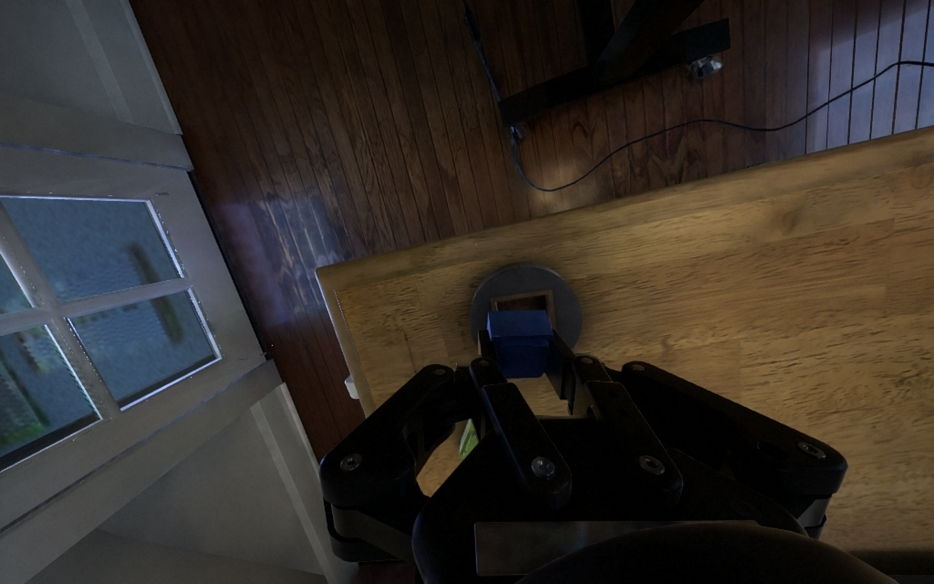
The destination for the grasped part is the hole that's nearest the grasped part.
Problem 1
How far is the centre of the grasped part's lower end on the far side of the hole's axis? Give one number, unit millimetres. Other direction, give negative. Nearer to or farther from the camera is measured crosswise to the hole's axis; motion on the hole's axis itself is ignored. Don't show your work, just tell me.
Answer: -3.6

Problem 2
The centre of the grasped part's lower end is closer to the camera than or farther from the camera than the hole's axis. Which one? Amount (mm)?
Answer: 3.6 mm closer

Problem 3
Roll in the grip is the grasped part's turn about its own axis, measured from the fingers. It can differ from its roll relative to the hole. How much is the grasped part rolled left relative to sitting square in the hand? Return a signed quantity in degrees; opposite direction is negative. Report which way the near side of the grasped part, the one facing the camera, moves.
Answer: 1

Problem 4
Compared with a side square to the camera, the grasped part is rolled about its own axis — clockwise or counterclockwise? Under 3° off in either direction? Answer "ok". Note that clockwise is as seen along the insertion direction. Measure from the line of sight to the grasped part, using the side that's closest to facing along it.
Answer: Clockwise

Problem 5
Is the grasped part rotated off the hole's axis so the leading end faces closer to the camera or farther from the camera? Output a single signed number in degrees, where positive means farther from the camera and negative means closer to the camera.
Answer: -24

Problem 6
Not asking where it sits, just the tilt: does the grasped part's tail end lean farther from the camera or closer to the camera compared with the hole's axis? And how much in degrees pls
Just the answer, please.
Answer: 24° farther

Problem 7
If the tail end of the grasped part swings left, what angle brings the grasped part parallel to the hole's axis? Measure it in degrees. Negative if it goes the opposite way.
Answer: 2

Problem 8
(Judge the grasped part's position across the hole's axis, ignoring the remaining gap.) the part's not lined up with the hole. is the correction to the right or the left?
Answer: to the right

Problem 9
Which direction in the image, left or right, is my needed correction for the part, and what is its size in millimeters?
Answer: Right, 7.3 mm

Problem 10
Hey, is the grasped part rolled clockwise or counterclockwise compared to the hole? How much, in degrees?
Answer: 11° clockwise

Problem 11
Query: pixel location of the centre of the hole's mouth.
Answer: (524, 322)

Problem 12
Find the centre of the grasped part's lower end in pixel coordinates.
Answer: (514, 330)

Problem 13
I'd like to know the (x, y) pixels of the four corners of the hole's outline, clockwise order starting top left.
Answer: (495, 301), (547, 294), (553, 342), (502, 349)

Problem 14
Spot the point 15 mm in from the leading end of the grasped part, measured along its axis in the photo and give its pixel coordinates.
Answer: (518, 350)

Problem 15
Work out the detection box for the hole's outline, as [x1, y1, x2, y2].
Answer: [495, 294, 553, 349]

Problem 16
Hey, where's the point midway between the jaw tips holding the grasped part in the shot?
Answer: (515, 344)

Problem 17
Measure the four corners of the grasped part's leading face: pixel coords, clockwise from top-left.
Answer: (488, 310), (545, 309), (537, 348), (486, 349)

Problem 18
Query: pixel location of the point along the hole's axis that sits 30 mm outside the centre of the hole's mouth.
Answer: (529, 341)

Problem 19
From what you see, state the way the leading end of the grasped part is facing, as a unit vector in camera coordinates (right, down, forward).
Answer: [-0.03, -0.62, 0.79]

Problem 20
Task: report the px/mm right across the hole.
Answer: 1.6

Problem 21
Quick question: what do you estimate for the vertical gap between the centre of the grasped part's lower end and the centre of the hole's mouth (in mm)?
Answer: 19.1

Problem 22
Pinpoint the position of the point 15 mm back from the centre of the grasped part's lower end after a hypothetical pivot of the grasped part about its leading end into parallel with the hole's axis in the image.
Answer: (515, 341)

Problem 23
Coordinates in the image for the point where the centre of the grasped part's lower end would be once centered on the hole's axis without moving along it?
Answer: (527, 334)

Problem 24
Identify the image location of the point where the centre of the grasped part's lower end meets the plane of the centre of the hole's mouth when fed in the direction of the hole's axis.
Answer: (512, 319)
